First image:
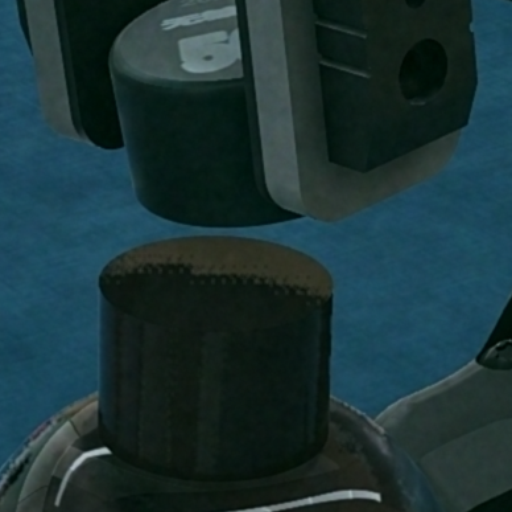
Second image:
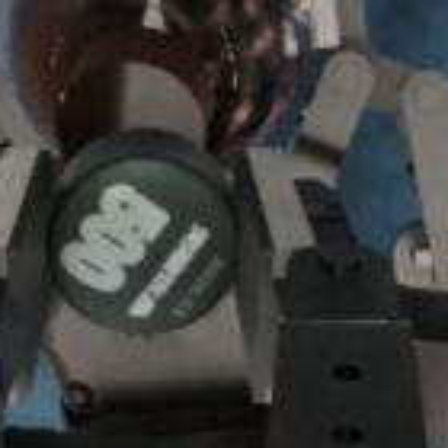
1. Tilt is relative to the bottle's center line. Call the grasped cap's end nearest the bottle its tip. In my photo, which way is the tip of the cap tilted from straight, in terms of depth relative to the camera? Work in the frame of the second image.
Away from the camera
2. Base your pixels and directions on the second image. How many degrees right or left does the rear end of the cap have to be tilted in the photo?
3° left.
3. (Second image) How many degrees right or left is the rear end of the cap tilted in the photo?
3° right.
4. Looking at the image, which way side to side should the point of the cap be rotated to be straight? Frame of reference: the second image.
Right
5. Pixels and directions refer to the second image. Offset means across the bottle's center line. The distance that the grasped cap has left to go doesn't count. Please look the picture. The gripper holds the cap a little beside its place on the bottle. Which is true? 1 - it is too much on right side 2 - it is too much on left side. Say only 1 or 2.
1
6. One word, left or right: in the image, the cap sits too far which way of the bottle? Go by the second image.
right
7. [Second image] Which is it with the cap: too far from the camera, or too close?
Too far from the camera, 9 mm.
